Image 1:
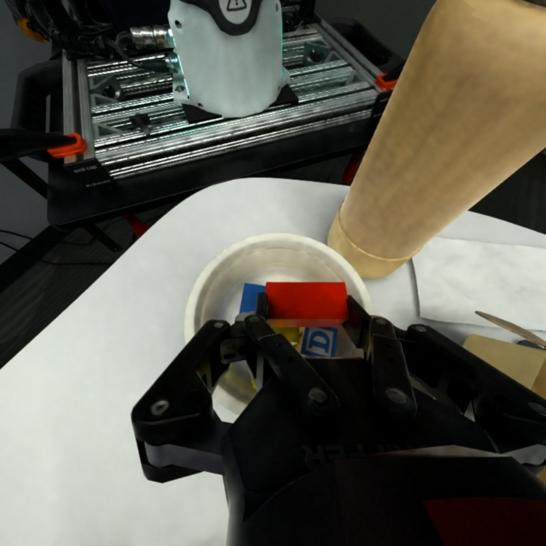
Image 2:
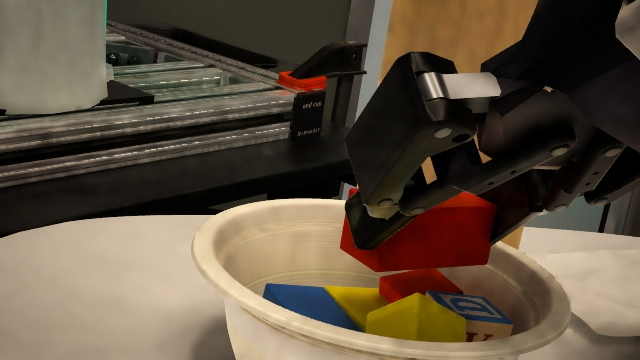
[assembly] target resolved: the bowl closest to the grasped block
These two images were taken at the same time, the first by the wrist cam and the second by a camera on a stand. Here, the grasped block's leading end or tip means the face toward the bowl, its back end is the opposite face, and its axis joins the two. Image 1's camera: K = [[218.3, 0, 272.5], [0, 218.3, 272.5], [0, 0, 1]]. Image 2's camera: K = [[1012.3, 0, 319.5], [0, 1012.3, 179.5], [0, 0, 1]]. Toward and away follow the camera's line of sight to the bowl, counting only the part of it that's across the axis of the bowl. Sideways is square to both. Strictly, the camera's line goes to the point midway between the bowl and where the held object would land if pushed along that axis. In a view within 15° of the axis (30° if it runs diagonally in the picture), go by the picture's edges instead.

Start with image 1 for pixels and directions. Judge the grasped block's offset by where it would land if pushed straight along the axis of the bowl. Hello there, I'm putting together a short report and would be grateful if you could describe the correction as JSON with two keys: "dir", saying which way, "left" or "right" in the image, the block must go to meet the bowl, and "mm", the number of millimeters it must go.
{"dir": "left", "mm": 15.3}

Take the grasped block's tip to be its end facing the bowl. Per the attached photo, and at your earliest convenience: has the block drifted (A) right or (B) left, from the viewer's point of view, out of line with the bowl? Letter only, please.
A

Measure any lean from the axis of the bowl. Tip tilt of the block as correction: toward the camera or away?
As correction, the tip should be tilted 2° away from the camera.

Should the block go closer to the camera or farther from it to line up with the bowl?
Closer

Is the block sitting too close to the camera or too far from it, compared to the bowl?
Too far

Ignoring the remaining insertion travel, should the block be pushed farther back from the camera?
No.
